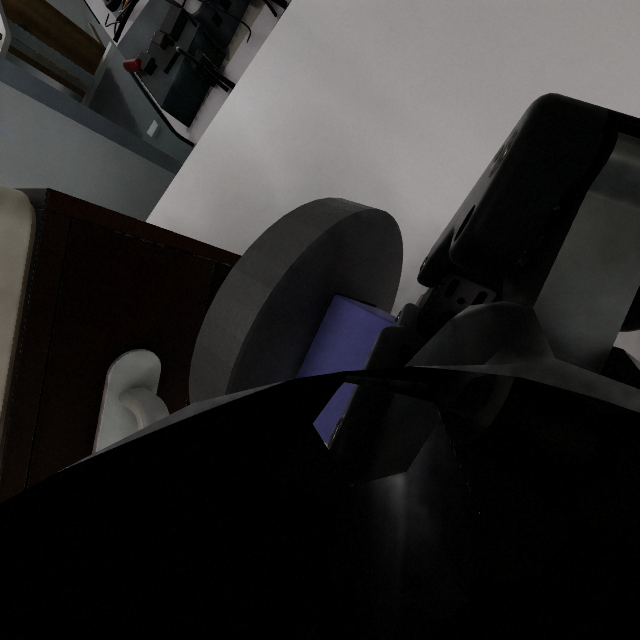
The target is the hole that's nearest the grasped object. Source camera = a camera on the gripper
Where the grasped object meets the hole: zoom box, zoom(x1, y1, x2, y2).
zoom(210, 210, 470, 470)
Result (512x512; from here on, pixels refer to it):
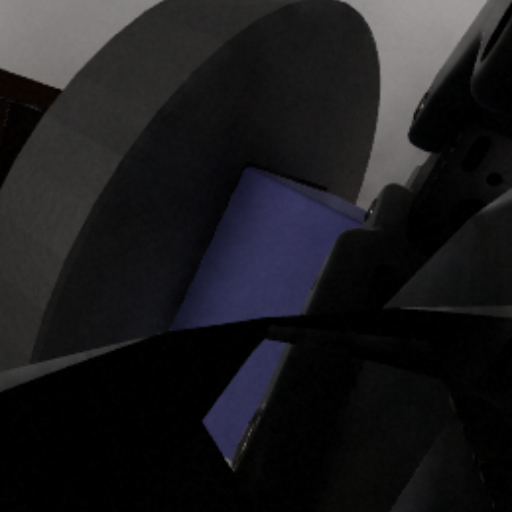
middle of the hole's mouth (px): (249, 272)
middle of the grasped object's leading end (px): (248, 277)
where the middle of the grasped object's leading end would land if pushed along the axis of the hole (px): (242, 273)
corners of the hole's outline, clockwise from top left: (246, 160), (328, 187), (251, 347), (144, 385)
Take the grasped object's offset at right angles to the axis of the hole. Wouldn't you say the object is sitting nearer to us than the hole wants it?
Yes
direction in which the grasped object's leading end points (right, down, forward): [-0.76, -0.44, 0.48]
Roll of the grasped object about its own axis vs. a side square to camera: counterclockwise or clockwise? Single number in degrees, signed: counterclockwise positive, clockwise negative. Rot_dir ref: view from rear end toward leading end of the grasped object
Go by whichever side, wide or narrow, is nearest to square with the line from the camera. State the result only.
15
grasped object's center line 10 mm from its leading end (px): (278, 296)
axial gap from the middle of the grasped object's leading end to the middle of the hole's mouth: 2 mm
